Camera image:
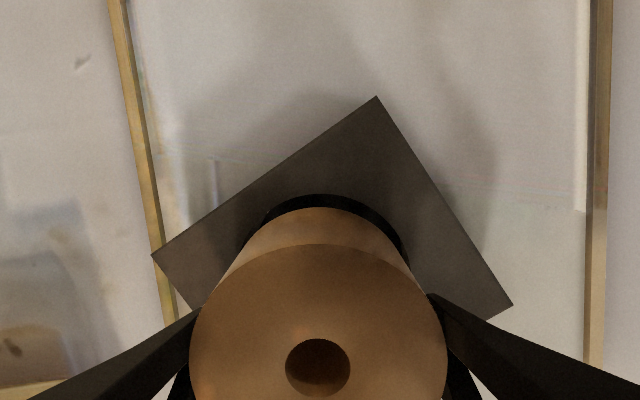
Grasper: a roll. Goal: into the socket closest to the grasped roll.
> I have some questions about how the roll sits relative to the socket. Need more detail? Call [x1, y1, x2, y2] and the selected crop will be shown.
[170, 40, 530, 400]
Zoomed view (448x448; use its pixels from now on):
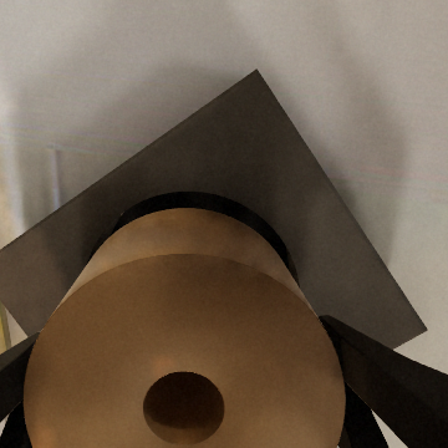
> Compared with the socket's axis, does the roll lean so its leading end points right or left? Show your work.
Leading end at (186, 315)
30 mm back along its center line: (184, 365)
If it were straight, that would be at (175, 365)
The difference has a component of 8.9 px right
At about 4.03 px/mm, that's 8.9 / 4.03 = 2.2 mm
Its back end leans asin(2.2 / 30) = 4° that way, so its leading end points left
=> Left
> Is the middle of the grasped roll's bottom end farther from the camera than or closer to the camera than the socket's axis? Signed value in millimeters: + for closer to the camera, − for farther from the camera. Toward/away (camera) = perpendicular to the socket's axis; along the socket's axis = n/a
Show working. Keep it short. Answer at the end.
Leading end at (186, 315), socket at (189, 298)
Gap along the axis ≈ 4.2 mm
Pushed straight in, it lands at (187, 309)
Its miss has a component of 11.2 px farther from the camera
Scale that way ≈ 2.95 px/mm
Offset = 11.2 / 2.95 = 3.8 mm
=> -3.8
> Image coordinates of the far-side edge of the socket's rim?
(169, 395)
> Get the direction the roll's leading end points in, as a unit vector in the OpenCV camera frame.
[0.01, -0.17, 0.98]
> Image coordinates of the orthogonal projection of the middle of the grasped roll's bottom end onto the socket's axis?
(188, 303)
